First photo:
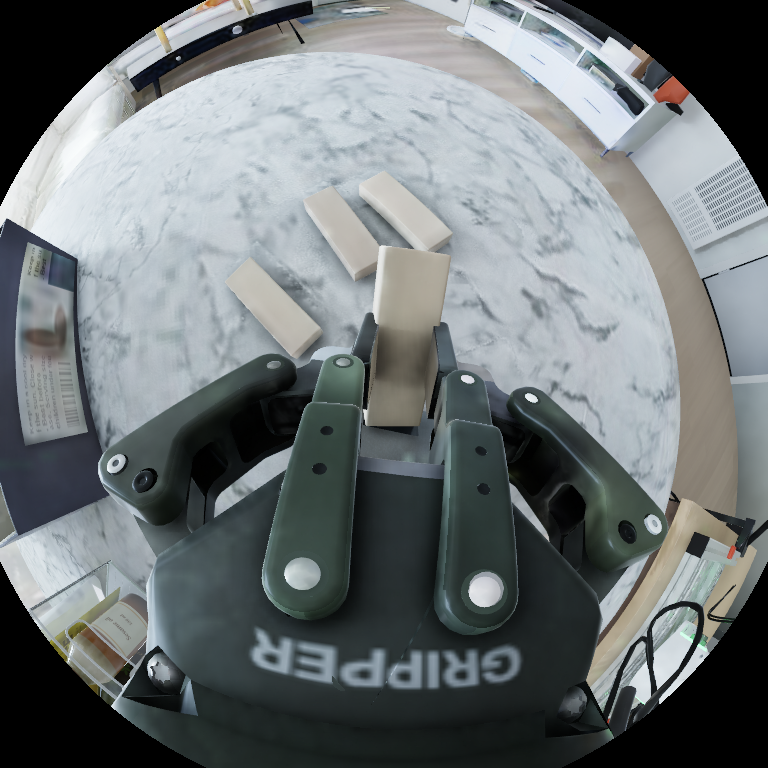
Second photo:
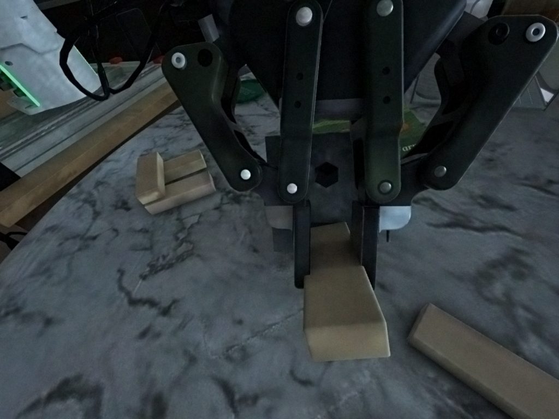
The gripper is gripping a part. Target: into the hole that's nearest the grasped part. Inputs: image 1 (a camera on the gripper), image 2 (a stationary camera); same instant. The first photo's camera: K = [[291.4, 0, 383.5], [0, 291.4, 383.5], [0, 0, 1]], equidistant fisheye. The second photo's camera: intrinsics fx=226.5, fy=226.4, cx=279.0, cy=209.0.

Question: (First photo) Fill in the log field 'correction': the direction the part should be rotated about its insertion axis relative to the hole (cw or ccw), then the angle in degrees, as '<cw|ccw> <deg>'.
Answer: cw 11
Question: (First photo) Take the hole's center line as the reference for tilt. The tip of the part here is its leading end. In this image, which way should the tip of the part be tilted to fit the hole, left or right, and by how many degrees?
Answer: Left, 6 degrees
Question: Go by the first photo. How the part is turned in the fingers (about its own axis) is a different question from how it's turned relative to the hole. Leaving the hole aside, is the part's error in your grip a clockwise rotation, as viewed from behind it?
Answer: No
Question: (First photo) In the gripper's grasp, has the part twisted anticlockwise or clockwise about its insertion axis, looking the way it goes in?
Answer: Anticlockwise
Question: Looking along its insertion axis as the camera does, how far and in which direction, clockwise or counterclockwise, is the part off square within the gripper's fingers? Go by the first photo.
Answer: It's 12° counterclockwise off square in the fingers.
